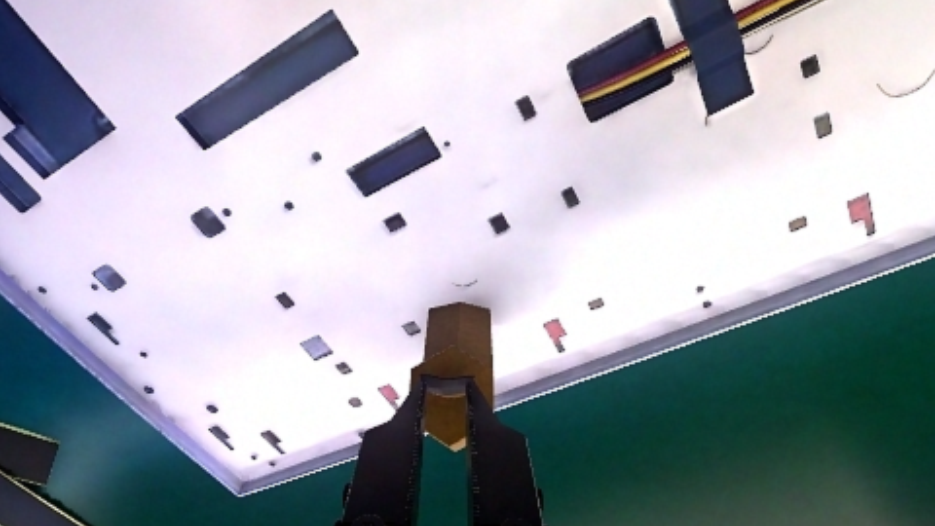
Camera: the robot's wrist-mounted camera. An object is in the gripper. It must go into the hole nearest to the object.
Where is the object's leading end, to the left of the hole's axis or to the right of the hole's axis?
left
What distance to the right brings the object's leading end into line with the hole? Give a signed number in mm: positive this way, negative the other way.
2
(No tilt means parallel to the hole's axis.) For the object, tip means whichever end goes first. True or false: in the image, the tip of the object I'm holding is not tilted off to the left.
False
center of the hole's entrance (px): (451, 394)
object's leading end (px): (445, 393)
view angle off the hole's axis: 10°
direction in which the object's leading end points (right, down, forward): [-0.03, 0.43, 0.90]
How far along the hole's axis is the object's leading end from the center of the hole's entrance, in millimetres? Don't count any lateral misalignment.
Unclear when looking along the axis: probably 0 to 11 mm. A side view would help.
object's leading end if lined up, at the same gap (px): (450, 392)
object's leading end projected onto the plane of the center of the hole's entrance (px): (446, 394)
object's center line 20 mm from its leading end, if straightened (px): (439, 382)
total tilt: 6°
